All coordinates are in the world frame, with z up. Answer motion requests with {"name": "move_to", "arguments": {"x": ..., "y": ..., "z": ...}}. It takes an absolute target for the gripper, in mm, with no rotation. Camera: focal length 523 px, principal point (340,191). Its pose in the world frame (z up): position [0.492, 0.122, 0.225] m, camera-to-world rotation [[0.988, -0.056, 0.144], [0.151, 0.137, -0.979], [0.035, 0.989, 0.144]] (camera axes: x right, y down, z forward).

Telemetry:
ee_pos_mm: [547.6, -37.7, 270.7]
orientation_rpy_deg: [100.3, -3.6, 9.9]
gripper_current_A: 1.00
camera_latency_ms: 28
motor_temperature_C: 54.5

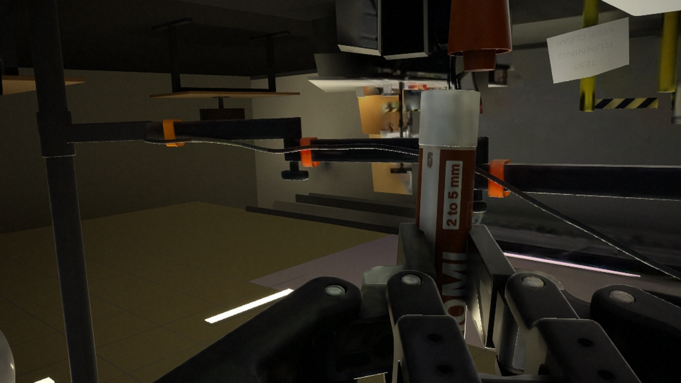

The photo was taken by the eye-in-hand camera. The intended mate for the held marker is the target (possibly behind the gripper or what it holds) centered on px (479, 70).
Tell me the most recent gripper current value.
1.00 A
